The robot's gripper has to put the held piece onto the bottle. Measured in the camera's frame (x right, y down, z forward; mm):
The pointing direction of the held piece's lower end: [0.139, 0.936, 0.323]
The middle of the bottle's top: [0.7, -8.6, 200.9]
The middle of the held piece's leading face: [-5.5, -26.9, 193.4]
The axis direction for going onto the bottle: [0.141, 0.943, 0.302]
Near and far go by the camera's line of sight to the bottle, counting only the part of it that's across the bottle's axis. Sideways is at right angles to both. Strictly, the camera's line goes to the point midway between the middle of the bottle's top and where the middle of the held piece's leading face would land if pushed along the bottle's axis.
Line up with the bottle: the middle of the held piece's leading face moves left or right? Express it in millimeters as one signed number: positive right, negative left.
3
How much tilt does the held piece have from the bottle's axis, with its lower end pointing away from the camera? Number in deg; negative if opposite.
1
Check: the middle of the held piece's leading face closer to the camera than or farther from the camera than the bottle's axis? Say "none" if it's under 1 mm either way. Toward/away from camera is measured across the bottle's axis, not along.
closer
